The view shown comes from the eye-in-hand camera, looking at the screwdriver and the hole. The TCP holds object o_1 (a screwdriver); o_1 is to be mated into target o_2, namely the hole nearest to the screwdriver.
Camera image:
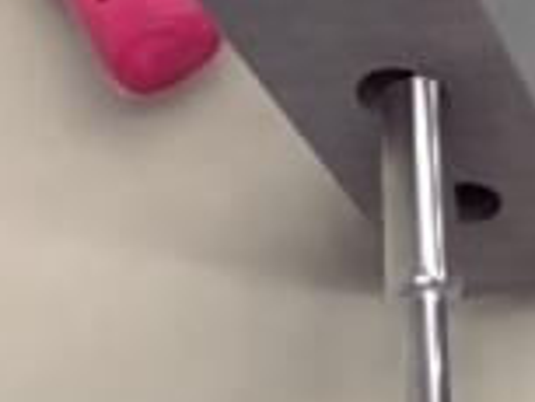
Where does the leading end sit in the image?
(415,98)
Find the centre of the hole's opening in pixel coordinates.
(394,93)
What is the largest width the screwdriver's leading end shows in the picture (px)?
71 px
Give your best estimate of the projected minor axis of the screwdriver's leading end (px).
45 px
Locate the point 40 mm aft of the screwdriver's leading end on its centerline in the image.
(426,345)
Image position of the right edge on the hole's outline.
(433,95)
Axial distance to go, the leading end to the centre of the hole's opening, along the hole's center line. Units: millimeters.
2.2 mm
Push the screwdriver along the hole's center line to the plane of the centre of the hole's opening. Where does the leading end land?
(415,85)
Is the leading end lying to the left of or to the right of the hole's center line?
right
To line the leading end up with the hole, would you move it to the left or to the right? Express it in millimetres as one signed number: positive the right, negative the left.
-3.0
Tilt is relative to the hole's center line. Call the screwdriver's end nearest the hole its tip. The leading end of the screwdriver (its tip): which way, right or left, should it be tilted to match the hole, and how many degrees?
Right, 5°
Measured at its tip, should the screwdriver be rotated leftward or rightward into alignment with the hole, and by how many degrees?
Rightward, 5°
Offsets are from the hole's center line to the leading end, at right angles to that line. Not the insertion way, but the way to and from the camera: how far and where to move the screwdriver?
2.0 mm farther from the camera
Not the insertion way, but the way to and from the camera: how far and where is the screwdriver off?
2.0 mm too close to the camera
